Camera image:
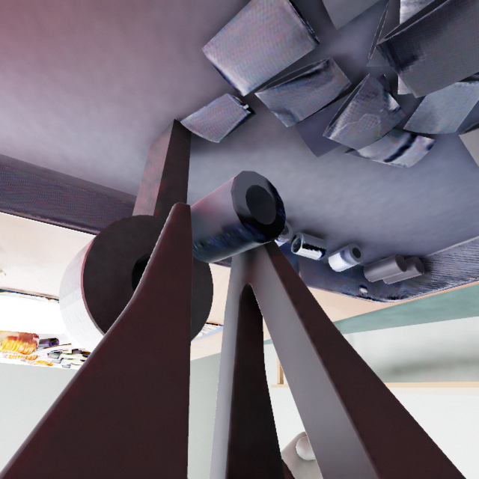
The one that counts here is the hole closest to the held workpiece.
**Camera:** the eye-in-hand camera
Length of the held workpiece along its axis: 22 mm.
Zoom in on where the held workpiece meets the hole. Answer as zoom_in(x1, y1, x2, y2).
zoom_in(0, 120, 280, 400)
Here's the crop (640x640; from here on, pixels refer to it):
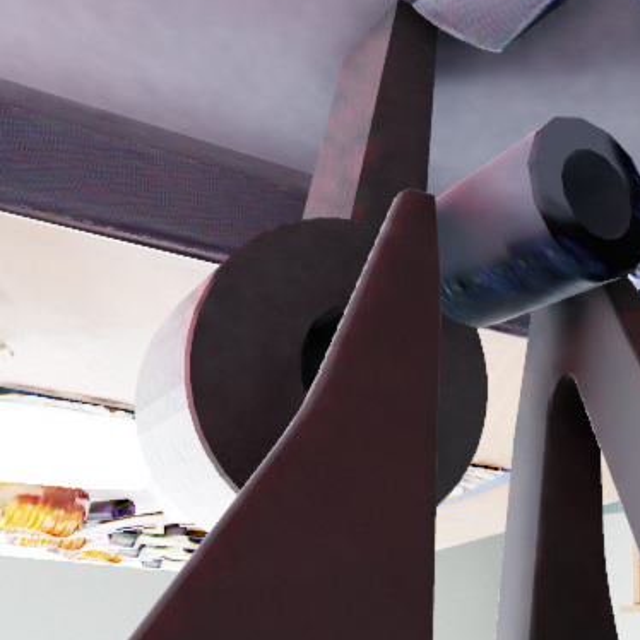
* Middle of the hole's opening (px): (362, 366)
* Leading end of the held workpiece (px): (468, 261)
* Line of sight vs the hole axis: 31°
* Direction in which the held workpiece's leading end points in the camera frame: [-0.64, 0.29, 0.72]
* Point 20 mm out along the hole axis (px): (440, 331)

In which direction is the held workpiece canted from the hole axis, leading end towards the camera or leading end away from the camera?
Away

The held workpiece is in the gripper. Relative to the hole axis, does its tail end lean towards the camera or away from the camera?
Towards

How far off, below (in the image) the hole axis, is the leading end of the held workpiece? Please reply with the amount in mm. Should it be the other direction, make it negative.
-6

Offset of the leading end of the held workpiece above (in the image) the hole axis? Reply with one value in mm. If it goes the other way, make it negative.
6

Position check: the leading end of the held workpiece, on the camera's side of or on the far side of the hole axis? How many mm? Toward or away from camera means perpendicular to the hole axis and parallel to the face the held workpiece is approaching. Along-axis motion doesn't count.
0 mm
